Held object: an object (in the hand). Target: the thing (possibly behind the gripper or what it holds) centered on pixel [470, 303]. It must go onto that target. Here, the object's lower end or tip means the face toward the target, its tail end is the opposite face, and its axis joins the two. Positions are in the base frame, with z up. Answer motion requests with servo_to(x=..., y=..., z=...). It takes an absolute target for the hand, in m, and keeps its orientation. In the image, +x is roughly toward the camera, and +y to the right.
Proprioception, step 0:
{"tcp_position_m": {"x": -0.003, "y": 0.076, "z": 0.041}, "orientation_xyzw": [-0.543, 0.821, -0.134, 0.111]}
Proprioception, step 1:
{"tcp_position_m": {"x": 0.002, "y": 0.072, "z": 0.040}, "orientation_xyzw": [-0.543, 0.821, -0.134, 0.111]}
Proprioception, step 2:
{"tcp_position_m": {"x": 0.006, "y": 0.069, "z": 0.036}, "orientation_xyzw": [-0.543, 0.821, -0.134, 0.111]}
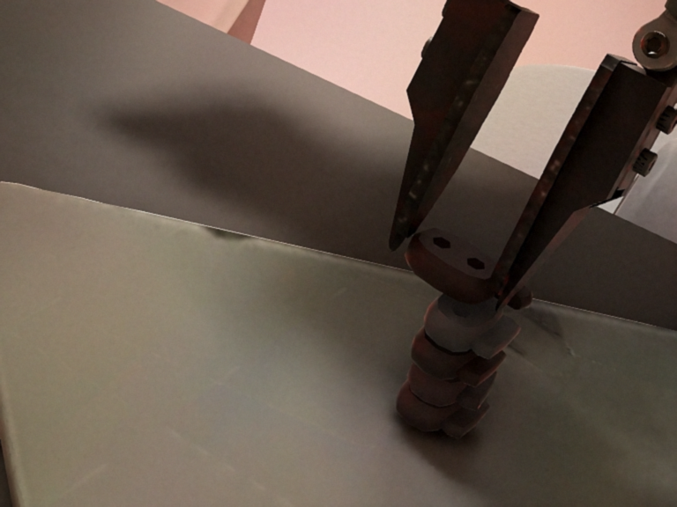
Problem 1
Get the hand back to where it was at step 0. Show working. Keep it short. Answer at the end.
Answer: Now at {"x": 0.006, "y": 0.069, "z": 0.036}
Move by {"x": -0.009, "y": 0.007, "z": 0.005}
x: 0.006 - 0.009 = -0.003
y: 0.069 + 0.007 = 0.076
z: 0.036 + 0.005 = 0.041
Answer: servo_to(x=-0.003, y=0.076, z=0.041)
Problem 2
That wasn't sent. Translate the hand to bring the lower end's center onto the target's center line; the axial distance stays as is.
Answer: servo_to(x=0.011, y=0.075, z=0.036)
